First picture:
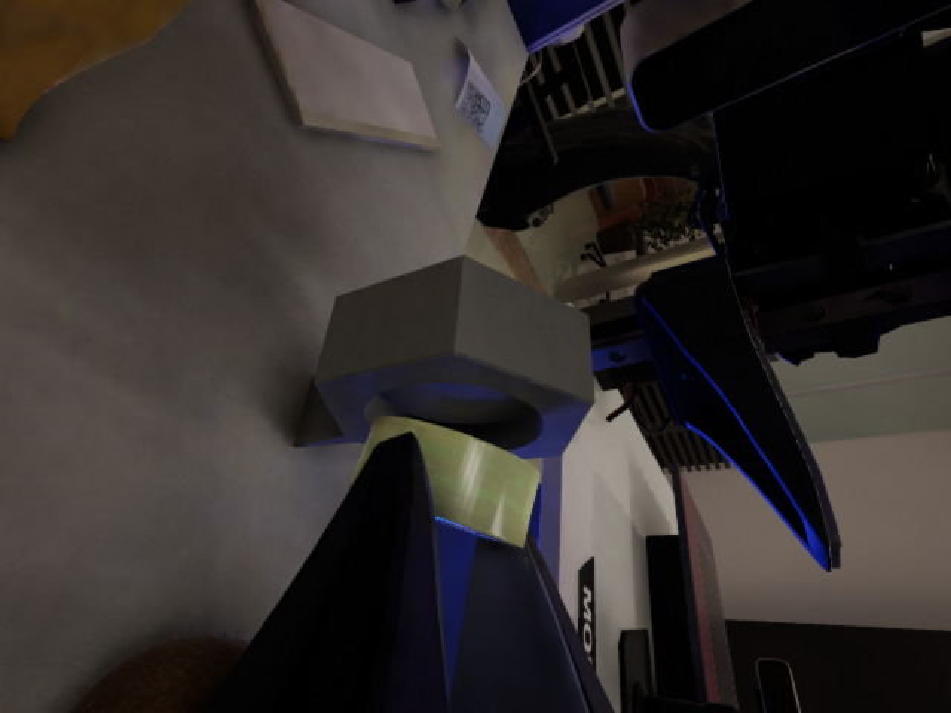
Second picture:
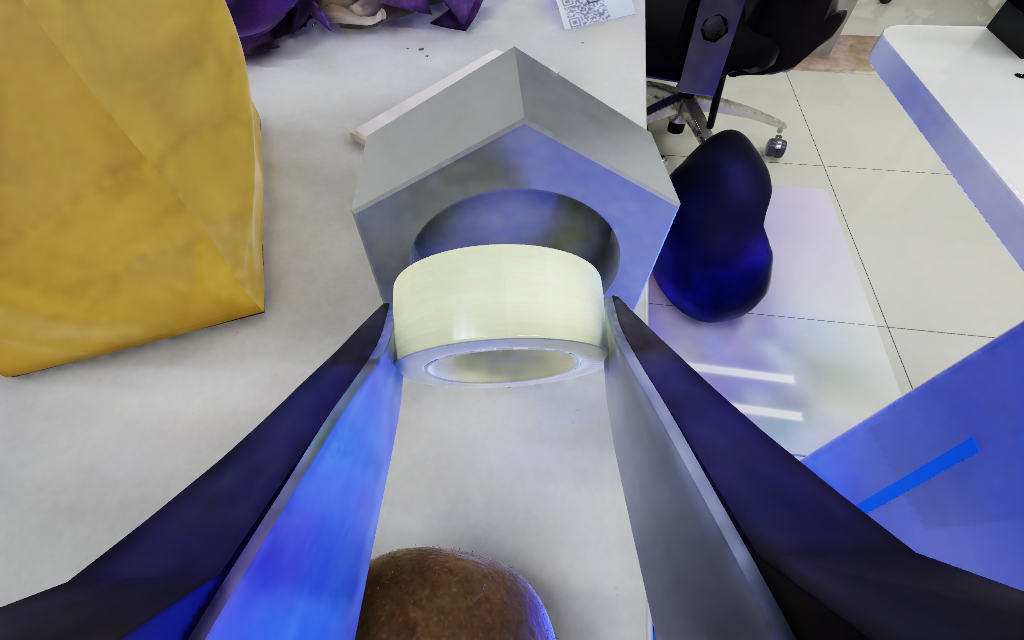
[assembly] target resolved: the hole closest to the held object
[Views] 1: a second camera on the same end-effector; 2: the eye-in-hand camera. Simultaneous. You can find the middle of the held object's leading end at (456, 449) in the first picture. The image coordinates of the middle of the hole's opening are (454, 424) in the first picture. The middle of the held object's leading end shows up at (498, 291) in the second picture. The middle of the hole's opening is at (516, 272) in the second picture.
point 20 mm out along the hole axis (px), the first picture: (447, 496)
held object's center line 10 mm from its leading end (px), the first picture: (443, 487)
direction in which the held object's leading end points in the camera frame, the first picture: [0.30, -0.88, 0.36]
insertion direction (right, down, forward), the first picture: [0.06, -0.86, 0.50]
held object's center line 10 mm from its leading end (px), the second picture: (501, 334)
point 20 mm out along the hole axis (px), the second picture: (522, 341)
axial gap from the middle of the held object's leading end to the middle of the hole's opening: 9 mm
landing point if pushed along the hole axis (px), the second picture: (497, 260)
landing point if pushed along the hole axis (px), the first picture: (459, 416)
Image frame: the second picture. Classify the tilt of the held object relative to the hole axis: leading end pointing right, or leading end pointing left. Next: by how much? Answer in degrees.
0.6 degrees right
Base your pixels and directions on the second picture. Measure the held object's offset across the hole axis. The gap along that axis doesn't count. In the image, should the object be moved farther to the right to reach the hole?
Yes
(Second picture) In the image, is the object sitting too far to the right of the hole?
No
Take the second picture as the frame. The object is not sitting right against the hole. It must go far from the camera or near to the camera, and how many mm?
Far from the camera, by 5 mm.
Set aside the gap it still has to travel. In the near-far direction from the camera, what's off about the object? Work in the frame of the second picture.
It's too near the camera.
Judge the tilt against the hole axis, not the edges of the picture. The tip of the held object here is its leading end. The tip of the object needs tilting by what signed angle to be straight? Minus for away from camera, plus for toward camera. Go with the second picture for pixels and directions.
-16.3°
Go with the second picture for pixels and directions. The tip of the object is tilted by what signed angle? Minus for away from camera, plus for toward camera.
+16.3°
